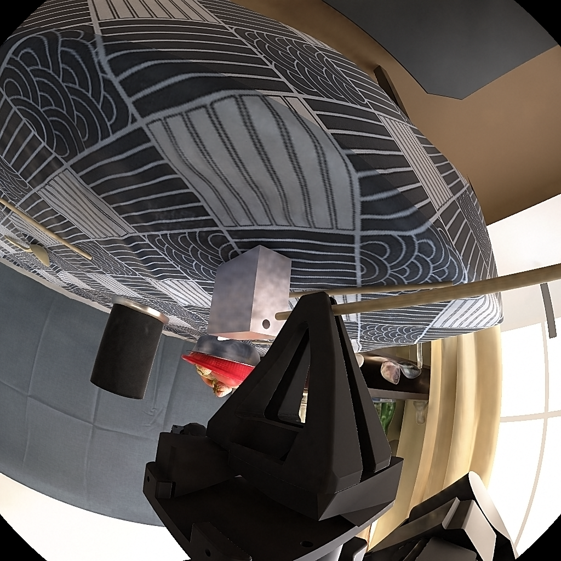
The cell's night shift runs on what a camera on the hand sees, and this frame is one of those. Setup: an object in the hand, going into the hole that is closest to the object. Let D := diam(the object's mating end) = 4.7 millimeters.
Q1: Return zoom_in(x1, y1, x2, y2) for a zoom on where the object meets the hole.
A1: zoom_in(240, 270, 340, 370)
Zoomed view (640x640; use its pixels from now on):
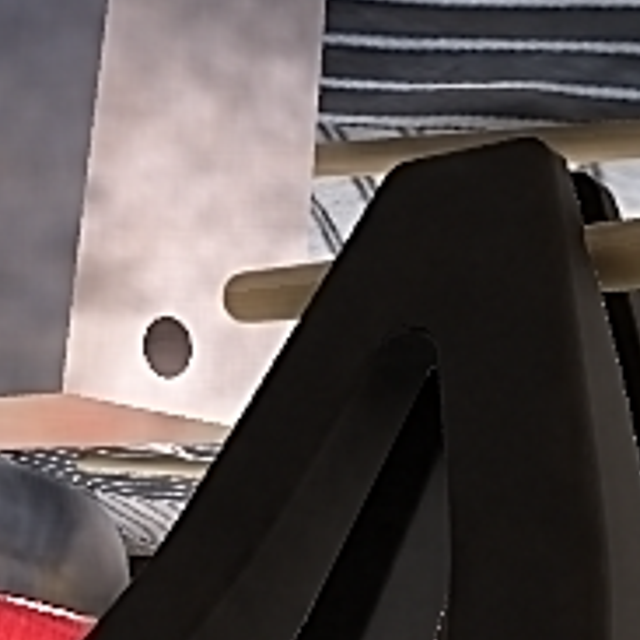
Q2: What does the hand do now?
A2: Move the object 3.3 mm toward the bottom of the picture and 2.0 mm to the near side. Then guide it straight in.
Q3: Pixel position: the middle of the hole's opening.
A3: (167, 347)
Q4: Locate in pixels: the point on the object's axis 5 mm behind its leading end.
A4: (278, 294)
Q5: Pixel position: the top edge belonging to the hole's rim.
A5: (163, 315)
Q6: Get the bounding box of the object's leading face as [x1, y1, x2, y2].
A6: [218, 272, 256, 324]
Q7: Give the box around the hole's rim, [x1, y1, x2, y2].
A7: [142, 315, 192, 378]
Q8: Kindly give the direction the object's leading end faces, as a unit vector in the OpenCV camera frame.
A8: [-0.68, 0.17, 0.72]
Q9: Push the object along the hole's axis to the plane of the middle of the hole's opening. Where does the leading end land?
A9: (180, 306)
